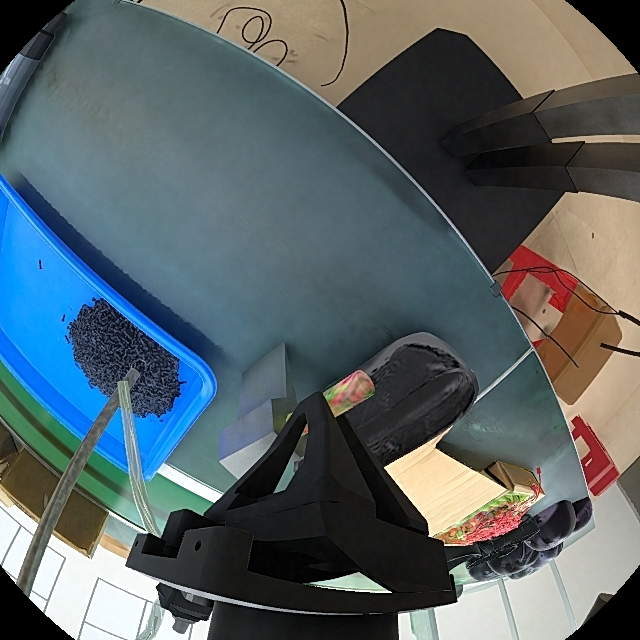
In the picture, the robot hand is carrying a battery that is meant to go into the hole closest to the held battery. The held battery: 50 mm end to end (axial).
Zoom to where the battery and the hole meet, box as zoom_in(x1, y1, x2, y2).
zoom_in(250, 310, 390, 450)
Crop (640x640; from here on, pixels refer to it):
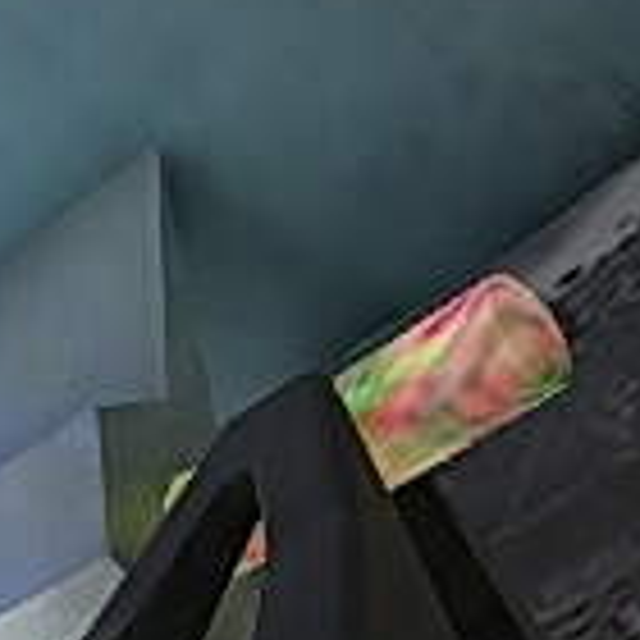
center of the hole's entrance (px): (209, 527)
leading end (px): (201, 530)
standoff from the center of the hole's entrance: 0.0016 m
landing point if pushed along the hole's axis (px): (192, 535)
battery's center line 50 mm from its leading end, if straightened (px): (546, 319)
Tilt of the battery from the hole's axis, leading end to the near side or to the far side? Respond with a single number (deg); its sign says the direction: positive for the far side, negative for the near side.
4
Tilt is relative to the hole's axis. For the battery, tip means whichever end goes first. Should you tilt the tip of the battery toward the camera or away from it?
toward
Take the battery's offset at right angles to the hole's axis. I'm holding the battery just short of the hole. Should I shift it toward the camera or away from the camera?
I should shift it away from the camera.
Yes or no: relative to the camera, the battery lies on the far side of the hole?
No
